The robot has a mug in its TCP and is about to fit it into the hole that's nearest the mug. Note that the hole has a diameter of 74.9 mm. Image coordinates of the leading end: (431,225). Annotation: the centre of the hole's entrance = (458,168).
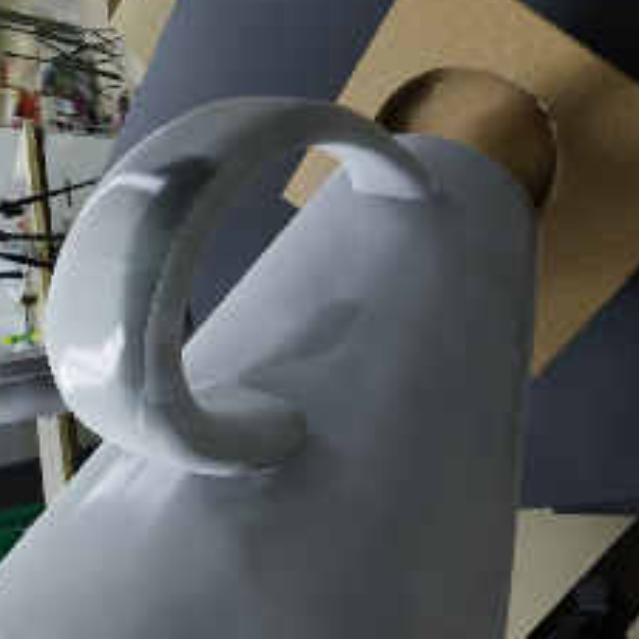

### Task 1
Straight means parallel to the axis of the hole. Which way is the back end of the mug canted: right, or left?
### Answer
It's canted left.

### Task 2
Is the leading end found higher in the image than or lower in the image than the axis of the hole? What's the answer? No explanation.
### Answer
lower

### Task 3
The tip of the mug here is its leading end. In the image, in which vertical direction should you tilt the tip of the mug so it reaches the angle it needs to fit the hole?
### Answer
Down

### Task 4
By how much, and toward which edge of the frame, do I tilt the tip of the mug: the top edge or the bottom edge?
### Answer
26° toward the bottom edge
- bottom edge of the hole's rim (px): (455,262)
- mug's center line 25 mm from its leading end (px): (408,279)
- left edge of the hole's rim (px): (363,165)
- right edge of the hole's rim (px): (561,171)
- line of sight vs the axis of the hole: 9 degrees
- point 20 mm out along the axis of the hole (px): (453,176)
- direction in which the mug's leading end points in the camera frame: [0.32, -0.64, 0.70]
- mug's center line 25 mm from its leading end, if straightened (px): (419,247)
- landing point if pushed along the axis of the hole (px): (442,207)
